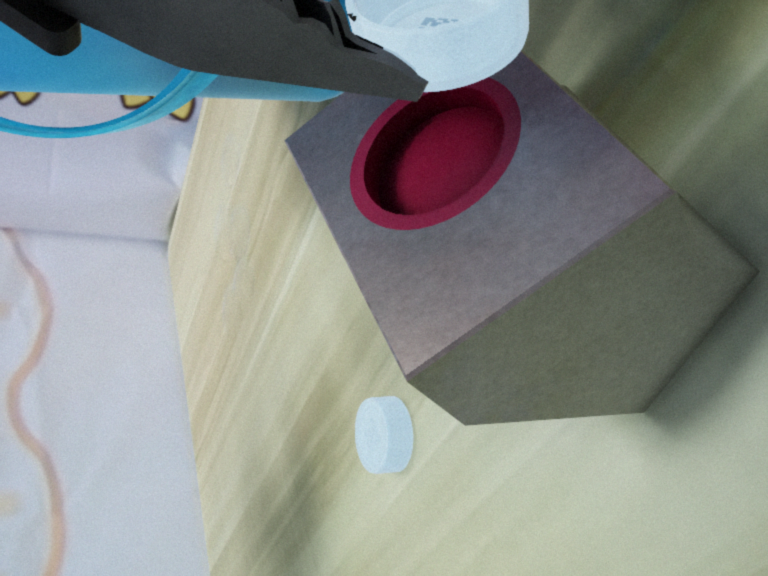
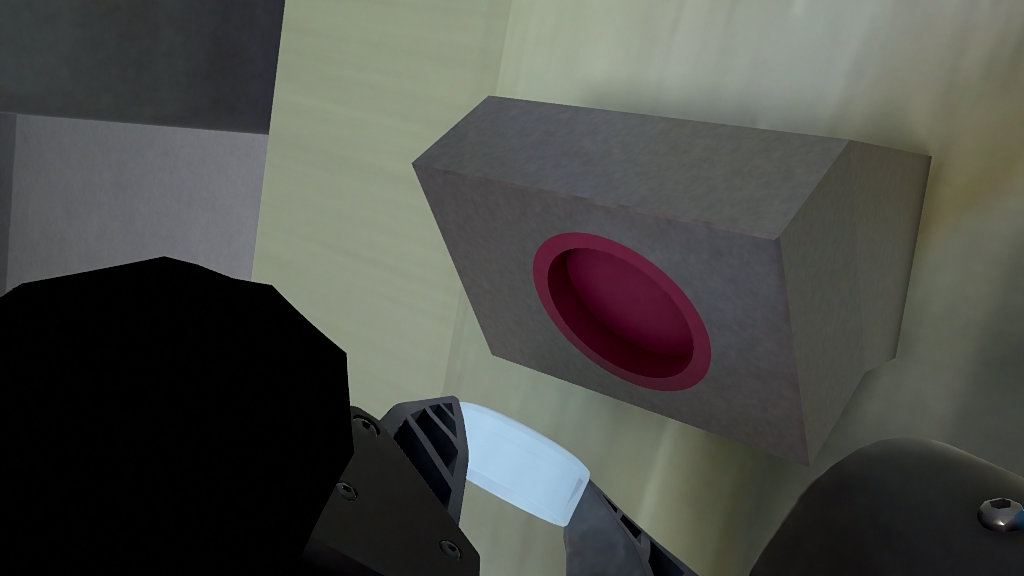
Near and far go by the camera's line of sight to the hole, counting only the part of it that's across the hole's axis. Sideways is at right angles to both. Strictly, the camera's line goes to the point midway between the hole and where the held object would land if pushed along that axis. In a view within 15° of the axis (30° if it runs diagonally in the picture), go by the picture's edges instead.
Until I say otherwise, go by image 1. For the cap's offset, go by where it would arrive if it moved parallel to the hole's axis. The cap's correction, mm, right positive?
-14 mm
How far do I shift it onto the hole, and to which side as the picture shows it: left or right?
14 mm to the left
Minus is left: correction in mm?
-14 mm
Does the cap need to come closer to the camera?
No.
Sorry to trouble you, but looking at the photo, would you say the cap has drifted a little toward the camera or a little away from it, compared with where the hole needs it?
toward
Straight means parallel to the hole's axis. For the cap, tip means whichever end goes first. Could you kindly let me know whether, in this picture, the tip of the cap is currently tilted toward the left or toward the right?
The tip is tilted toward the left.
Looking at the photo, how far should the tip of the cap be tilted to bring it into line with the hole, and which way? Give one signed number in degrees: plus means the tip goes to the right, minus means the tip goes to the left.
19°
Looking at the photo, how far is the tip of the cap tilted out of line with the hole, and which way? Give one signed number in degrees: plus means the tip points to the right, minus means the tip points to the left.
-19°
